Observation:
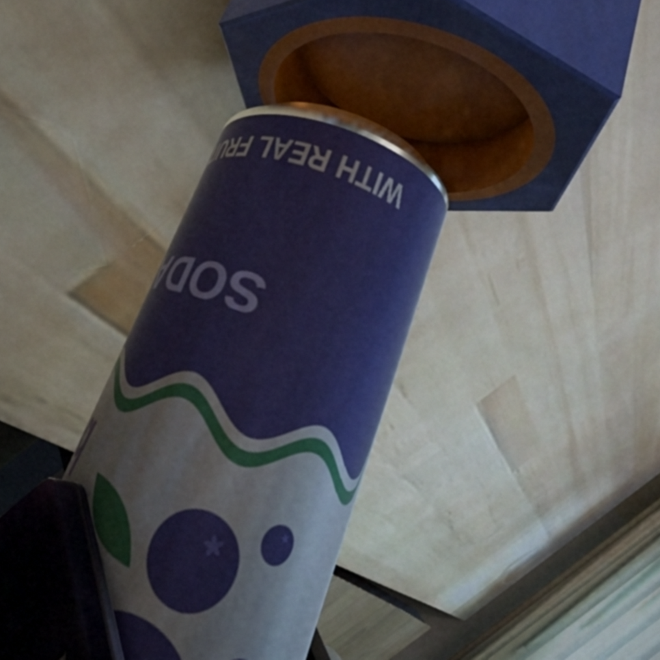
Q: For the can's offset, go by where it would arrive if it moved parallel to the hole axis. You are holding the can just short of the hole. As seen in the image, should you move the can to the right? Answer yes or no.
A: Yes
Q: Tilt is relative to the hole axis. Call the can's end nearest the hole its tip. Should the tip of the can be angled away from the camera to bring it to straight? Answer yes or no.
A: yes
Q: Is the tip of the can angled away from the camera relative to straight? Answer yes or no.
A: no
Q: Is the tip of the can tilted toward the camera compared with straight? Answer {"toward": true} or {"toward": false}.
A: {"toward": true}
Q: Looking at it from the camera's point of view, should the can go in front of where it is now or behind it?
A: front
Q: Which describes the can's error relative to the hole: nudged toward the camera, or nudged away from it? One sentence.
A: It's nudged away from the camera.
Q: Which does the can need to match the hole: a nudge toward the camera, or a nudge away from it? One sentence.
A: It needs a nudge toward the camera.
